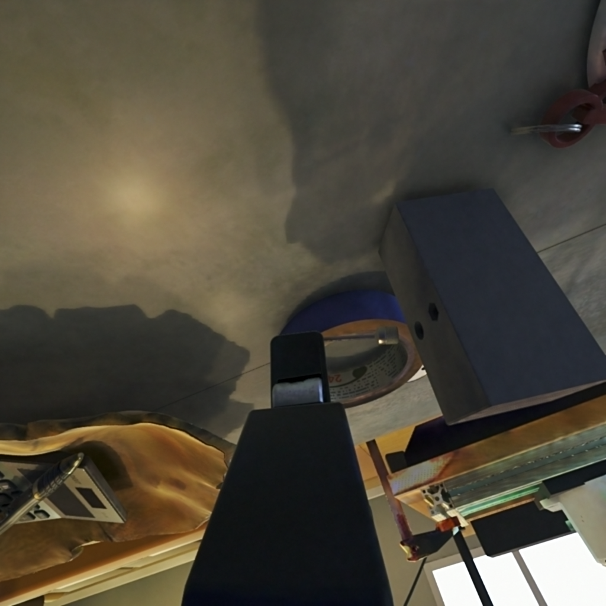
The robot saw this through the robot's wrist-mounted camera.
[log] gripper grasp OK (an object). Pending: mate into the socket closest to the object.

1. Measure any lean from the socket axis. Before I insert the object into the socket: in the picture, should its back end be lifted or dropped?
Dropped
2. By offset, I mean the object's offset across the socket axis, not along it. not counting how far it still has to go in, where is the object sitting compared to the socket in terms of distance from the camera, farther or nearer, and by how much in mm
nearer, 5.3 mm
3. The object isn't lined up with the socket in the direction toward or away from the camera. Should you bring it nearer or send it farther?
Farther
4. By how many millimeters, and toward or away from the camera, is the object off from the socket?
5.3 mm toward the camera.
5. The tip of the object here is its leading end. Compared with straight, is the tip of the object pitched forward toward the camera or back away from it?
The tip is pitched forward toward the camera.
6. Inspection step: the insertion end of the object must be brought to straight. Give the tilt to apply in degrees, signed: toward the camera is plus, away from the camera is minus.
-11°
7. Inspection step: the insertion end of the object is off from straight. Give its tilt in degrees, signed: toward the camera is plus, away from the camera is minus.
11°
